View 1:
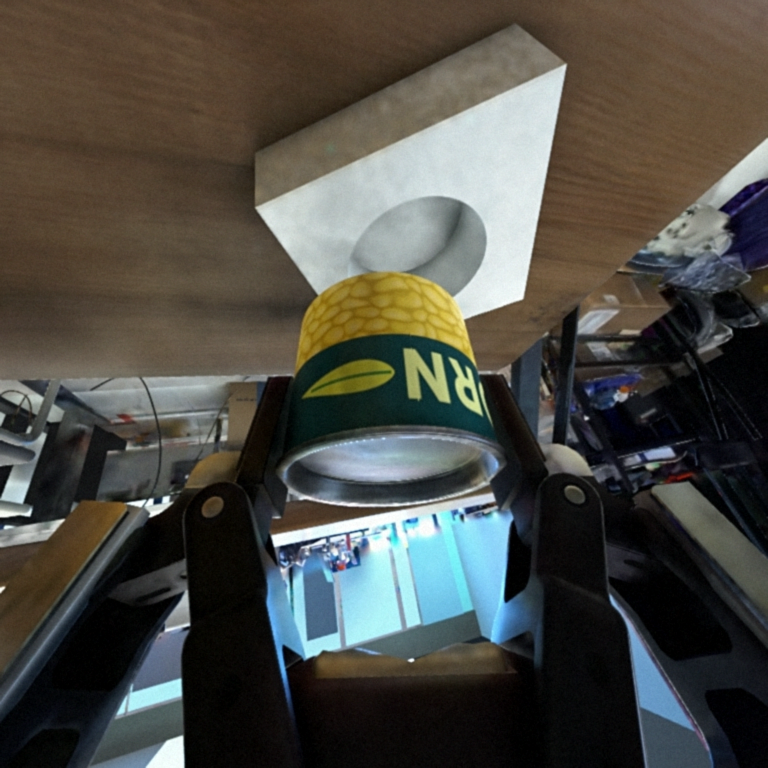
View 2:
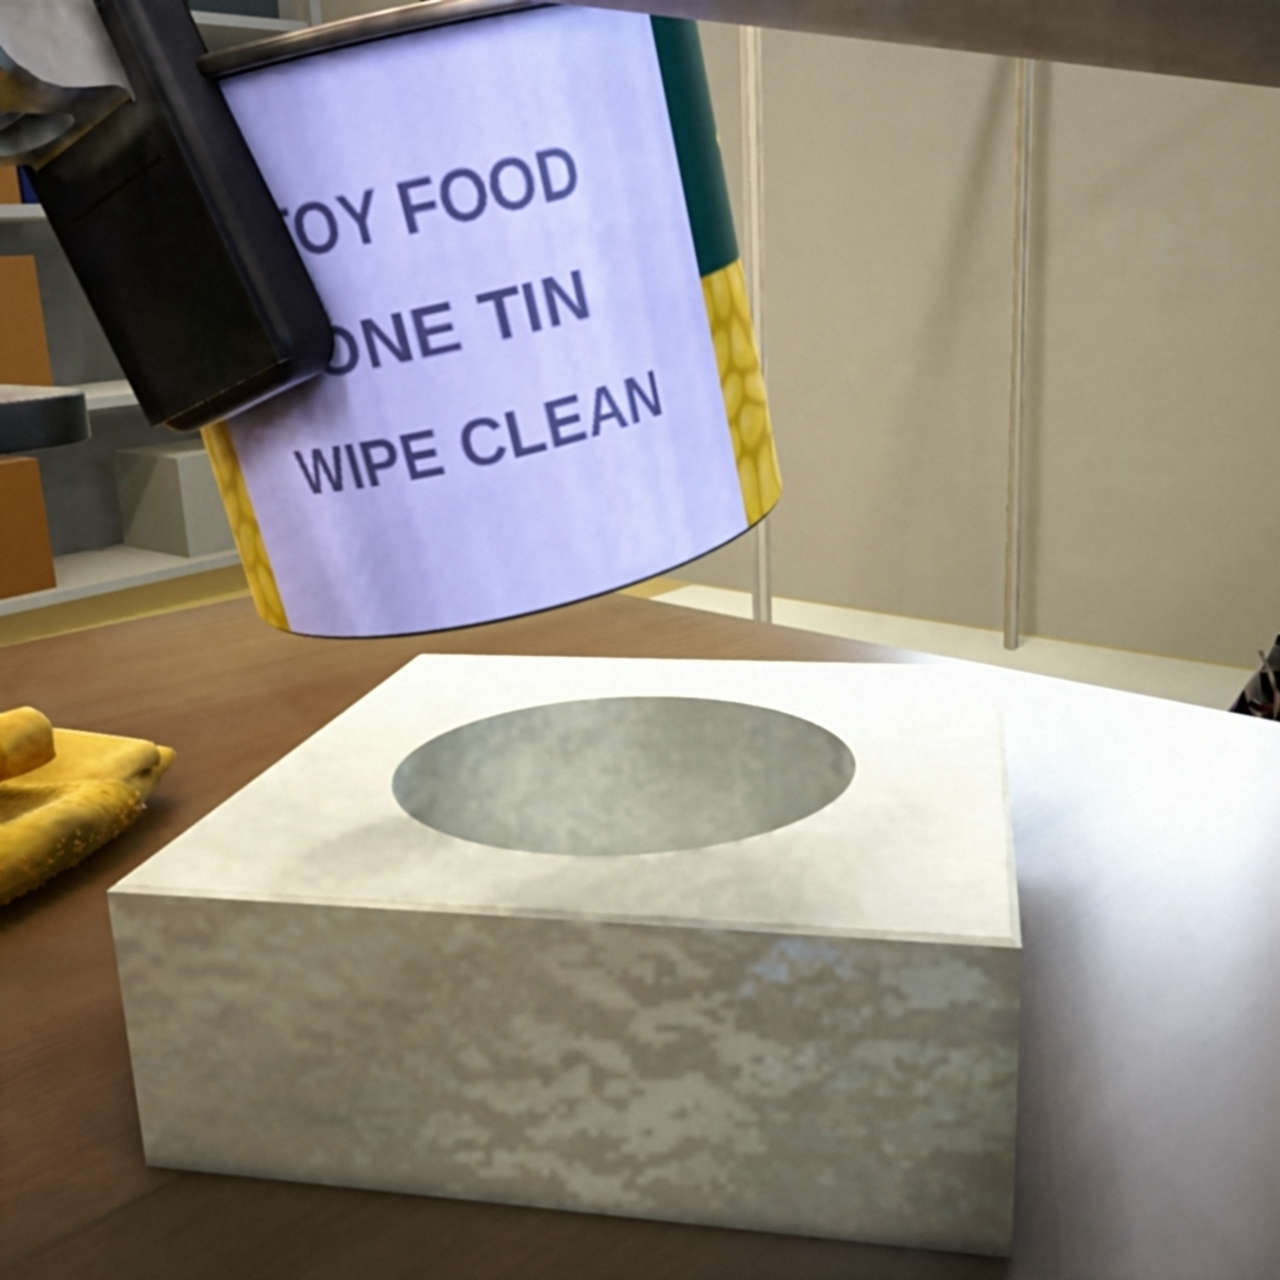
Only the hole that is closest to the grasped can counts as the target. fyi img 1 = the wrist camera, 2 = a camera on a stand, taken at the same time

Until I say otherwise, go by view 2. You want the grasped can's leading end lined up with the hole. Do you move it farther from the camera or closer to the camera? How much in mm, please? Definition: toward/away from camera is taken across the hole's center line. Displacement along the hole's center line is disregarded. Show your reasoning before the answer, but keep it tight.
View 2: leading end at (521, 540), hole at (623, 763)
View 1: leading end at (383, 339), hole at (417, 267)
Let g be the gap along the axis, d the offset away from view 2's camera, and s the offset to the right in view 2
s ≈ -11.7 mm
In view 2 it looks 27.0 mm out along the axis: 0.94 g + 0.34 d + 0.01 s = 27.0
In view 1 it looks -22.0 mm across the axis (right is positive): 0.98 d + 0.2 s = -22.0
Solving: g = 36.1 mm, d = -20.1 mm
Final answer: 20.1 mm farther

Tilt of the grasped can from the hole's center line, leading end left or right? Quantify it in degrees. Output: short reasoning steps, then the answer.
Leading end at (521, 540)
50 mm back along its center line: (412, 101)
If it were straight, that would be at (493, 93)
The difference has a component of 79.7 px left
At about 9.21 px/mm, that's 79.7 / 9.21 = 8.7 mm
Its tail end leans asin(8.7 / 50) = 10° that way, so its leading end points right
Final answer: 10° right

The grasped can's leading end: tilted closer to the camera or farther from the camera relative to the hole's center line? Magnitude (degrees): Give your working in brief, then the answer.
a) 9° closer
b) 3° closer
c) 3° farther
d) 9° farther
If it were straight, the grasped can would be seen about 79° from end-on
It's seen about 76° from end-on
Its tail end leans 79 - 76 = 3° closer to the camera, so its leading end points farther from the camera
Final answer: c
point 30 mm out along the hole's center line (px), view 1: (435, 317)
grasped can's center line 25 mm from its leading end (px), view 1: (386, 392)
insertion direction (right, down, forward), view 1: [-0.20, -0.87, 0.46]
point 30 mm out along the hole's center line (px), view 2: (614, 551)
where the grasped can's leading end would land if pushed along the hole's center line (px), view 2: (538, 822)
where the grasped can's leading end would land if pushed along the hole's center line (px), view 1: (367, 276)

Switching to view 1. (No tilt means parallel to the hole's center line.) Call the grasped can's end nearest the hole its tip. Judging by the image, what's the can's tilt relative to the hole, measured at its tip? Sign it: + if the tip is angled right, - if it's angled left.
7°
